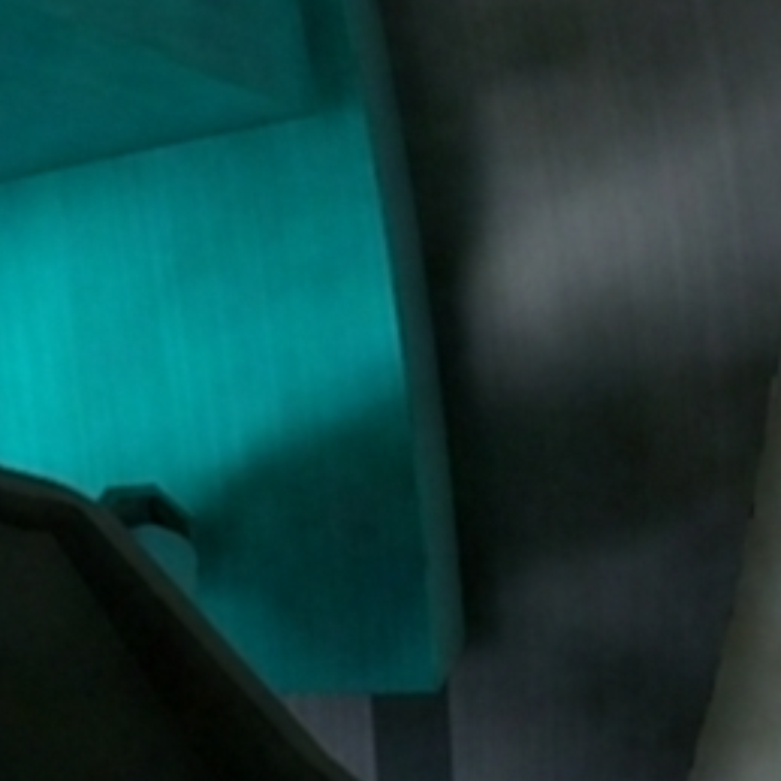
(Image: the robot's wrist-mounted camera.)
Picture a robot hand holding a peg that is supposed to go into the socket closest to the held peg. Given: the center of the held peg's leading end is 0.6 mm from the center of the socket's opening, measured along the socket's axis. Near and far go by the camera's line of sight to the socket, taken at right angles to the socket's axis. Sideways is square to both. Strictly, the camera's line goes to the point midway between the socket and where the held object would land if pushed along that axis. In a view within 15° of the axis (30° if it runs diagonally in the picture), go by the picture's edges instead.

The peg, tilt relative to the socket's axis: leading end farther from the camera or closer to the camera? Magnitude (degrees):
1° farther
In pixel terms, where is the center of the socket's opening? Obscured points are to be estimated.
(138, 548)
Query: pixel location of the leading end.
(171, 560)
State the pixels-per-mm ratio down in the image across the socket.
11.1
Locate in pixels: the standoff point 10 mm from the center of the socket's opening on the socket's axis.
(87, 576)
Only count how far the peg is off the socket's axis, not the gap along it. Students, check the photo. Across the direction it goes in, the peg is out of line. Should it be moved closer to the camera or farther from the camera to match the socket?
Farther
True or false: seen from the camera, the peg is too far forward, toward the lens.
True
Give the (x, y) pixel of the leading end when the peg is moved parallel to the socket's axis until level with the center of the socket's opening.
(173, 558)
